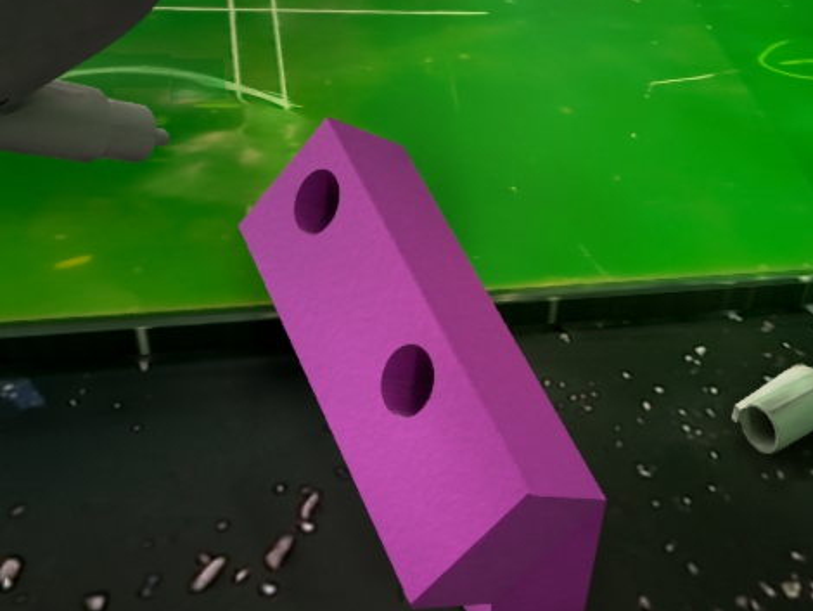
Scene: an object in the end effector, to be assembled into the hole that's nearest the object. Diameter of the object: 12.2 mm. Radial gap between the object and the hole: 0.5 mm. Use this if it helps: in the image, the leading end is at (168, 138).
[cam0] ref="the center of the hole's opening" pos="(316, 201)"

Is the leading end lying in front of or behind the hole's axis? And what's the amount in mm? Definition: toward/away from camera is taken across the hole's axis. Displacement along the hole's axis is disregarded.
2 mm behind

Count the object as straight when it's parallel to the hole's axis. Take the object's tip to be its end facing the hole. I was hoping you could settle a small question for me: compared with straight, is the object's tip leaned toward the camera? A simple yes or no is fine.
No

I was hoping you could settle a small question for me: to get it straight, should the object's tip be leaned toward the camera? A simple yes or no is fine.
Yes

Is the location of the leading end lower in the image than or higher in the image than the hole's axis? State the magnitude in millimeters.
3 mm higher

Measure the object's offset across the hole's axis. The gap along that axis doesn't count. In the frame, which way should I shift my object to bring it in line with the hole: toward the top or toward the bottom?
bottom

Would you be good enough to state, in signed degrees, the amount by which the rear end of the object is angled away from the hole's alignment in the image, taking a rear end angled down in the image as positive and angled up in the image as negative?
+7°

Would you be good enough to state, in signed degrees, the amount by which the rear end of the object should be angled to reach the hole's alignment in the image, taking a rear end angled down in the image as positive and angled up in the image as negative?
-7°
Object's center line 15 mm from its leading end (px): (89, 125)
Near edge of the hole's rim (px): (337, 208)
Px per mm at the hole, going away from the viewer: 3.3
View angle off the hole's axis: 52°
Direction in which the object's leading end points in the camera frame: [0.47, -0.01, 0.88]
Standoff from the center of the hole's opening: 32 mm
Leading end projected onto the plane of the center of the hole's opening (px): (314, 186)
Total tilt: 10°
